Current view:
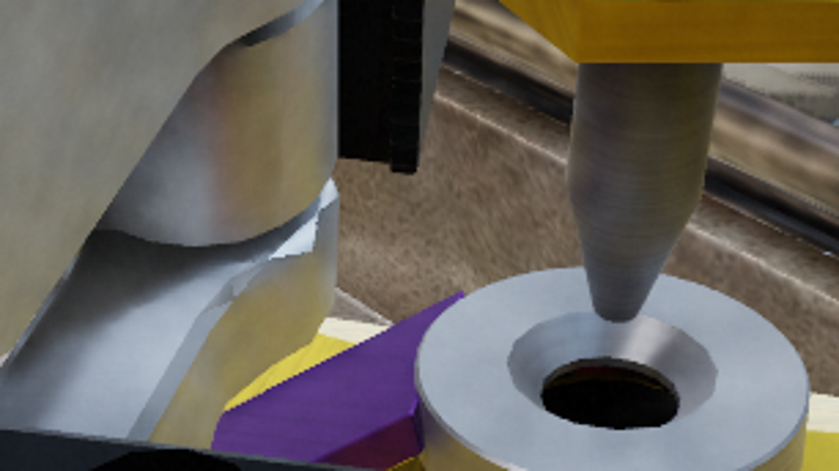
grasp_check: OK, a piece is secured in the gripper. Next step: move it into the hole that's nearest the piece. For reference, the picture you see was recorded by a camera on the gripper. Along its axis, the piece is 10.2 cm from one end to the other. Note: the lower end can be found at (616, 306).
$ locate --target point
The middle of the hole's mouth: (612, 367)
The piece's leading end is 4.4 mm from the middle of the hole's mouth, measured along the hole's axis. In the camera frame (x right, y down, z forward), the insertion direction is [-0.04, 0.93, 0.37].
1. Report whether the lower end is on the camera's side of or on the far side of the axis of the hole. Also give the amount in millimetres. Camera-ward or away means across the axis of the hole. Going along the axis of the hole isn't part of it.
far side, 1.6 mm
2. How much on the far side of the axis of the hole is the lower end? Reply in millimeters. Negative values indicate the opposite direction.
1.6
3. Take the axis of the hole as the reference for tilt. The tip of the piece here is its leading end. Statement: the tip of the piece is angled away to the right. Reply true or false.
false
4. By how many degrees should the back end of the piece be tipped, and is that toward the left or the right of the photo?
3°, toward the left.
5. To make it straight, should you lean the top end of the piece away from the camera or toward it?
away
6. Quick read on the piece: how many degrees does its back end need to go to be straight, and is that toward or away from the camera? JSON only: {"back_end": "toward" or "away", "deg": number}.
{"back_end": "away", "deg": 10}
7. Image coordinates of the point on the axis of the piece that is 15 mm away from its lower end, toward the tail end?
(638, 149)
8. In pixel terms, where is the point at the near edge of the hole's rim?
(608, 424)
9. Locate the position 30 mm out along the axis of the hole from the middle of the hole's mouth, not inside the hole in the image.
(637, 6)
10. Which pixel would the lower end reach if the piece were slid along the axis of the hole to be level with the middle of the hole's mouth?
(612, 355)
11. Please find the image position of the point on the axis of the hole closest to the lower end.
(615, 318)
